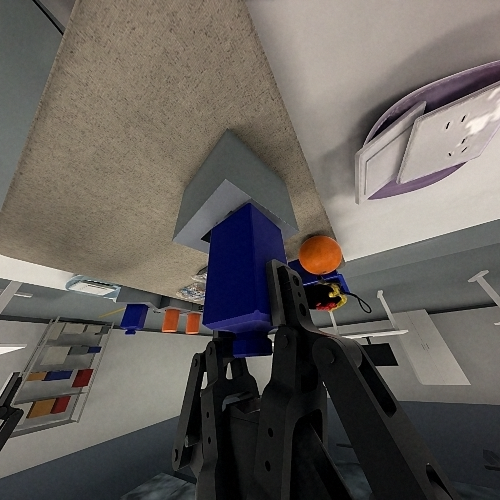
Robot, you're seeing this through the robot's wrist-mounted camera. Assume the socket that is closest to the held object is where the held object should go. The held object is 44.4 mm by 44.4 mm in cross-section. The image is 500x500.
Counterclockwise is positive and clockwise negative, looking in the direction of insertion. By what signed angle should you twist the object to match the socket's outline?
+6°
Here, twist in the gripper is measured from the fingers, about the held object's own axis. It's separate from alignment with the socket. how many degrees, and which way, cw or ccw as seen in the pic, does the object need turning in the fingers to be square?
6° ccw
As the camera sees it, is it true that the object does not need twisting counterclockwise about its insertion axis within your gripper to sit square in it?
No
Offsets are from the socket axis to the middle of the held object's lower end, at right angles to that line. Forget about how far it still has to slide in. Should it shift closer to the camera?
No
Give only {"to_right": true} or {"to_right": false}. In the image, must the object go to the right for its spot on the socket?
{"to_right": false}
